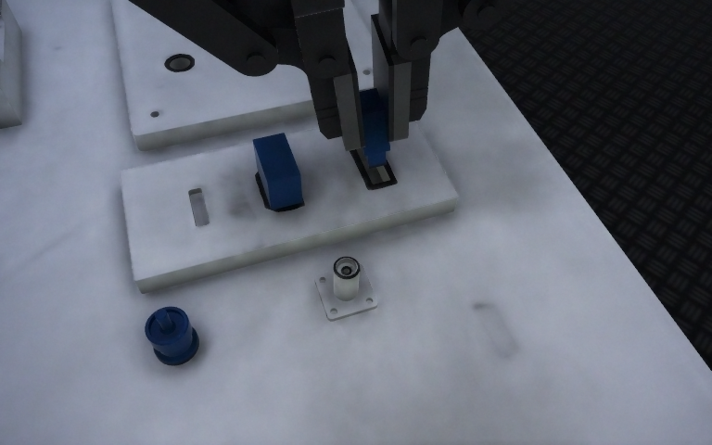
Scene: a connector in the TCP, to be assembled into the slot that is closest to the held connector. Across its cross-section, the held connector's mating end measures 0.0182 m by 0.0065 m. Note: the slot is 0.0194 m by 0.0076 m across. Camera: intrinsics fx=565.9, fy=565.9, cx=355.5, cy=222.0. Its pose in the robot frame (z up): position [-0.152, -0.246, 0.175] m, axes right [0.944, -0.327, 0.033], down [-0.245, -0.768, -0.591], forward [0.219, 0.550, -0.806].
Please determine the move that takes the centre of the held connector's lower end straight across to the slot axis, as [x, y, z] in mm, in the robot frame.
[0.6, -1.4, 0.0]
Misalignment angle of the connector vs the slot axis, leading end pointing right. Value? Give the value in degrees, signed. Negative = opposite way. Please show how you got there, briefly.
Leading end at (371, 147)
20 mm back along its center line: (368, 112)
If it were straight, that would be at (374, 106)
The difference has a component of 5.1 px left
At about 2.94 px/mm, that's 5.1 / 2.94 = 1.7 mm
Its back end leans asin(1.7 / 20) = 5° that way, so its leading end points right
Answer: 5
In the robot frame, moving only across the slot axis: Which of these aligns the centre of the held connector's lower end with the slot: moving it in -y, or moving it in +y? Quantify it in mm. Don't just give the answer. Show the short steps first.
Move right ≈ 1.1 mm, along [0.92, -0.40, 0.00]
Move away from the camera ≈ -1.0 mm, along [0.40, 0.92, 0.00]
y: 1.1 × -0.4 + -1.0 × 0.92 = -1.4 mm
Answer: -y, 1.4 mm
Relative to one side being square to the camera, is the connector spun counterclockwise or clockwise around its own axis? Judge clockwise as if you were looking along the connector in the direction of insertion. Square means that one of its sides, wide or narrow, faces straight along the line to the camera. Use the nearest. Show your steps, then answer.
Across its leading end, its midline runs from (362, 149) to (379, 145)
Square to the camera, that would run from (362, 147) to (380, 146)
So it's rolled about 11° counterclockwise
Answer: counterclockwise
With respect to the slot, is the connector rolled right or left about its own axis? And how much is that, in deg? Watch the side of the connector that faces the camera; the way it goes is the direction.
left, 6°
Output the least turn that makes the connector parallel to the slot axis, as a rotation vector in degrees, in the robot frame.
[-6, 8, 0]
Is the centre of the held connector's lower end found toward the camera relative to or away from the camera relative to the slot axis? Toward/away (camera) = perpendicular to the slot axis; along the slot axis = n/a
away
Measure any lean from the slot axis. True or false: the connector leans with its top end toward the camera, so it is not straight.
True
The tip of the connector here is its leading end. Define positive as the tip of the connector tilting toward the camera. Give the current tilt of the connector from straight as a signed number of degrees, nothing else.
-9
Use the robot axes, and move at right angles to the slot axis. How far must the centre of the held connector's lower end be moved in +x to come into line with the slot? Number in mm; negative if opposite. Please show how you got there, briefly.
Move right ≈ 1.1 mm, along [0.92, -0.40, 0.00]
Move away from the camera ≈ -1.0 mm, along [0.40, 0.92, 0.00]
x: 1.1 × 0.92 + -1.0 × 0.4 = 0.6 mm
Answer: 0.6
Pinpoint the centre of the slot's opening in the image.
(373, 163)
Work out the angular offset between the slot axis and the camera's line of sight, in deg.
42°
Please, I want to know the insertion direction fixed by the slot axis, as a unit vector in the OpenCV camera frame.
[-0.03, 0.59, 0.81]
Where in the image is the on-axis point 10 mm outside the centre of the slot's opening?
(374, 145)
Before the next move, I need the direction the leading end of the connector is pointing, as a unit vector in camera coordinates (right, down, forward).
[0.07, 0.47, 0.88]
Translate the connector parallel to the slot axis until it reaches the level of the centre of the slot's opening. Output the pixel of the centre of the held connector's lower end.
(370, 161)
